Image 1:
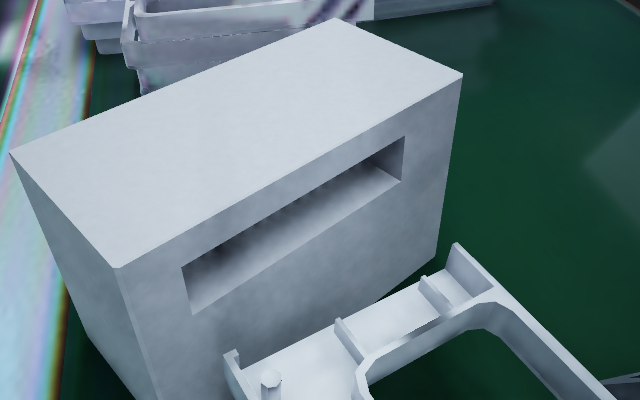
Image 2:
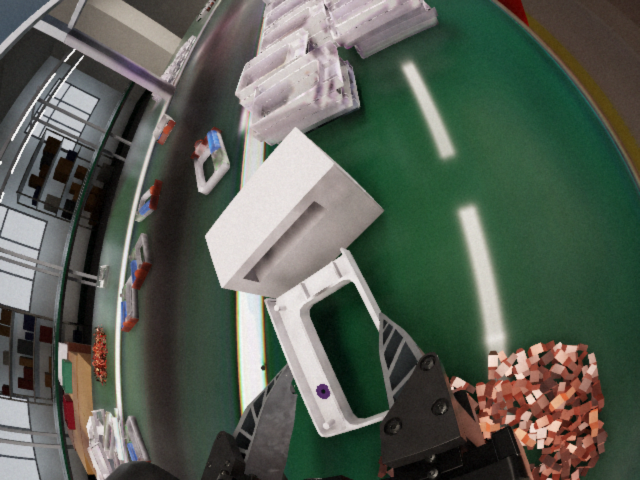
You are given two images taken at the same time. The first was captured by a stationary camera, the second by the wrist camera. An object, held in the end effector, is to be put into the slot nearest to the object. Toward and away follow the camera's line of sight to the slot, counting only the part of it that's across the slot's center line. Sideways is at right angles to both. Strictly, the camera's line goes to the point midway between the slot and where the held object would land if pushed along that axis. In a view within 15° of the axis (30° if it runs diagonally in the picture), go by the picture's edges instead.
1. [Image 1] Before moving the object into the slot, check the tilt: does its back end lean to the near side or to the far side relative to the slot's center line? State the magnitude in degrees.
1.0° to the near side
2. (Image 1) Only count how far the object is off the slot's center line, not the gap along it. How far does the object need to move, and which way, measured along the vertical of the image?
11 mm toward the top
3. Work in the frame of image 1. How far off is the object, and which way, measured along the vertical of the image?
11 mm toward the bottom
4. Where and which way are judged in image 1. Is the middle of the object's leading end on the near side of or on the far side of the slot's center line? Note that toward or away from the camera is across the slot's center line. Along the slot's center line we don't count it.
far side
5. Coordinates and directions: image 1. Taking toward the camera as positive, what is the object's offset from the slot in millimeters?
-8 mm
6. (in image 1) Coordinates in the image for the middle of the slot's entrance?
(307, 217)
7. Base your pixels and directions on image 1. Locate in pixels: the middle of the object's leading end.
(349, 307)
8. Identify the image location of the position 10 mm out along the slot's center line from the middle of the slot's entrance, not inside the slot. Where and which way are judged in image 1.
(336, 239)
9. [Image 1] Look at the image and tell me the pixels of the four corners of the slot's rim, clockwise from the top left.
(181, 267), (405, 135), (400, 181), (192, 315)
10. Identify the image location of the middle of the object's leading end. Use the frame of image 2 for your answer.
(304, 277)
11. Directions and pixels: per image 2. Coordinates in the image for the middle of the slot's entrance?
(284, 245)
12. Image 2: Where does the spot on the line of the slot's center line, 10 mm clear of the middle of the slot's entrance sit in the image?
(290, 256)
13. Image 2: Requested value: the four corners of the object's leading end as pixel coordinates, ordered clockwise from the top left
(263, 300), (341, 247), (349, 251), (274, 300)
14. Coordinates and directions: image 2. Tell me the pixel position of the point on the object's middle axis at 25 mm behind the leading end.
(320, 313)
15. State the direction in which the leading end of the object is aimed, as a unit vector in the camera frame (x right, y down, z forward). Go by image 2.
[-0.39, -0.81, 0.45]
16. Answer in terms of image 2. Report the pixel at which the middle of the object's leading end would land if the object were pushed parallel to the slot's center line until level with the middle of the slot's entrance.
(292, 255)
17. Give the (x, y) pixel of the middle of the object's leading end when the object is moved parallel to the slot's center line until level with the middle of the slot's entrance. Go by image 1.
(295, 263)
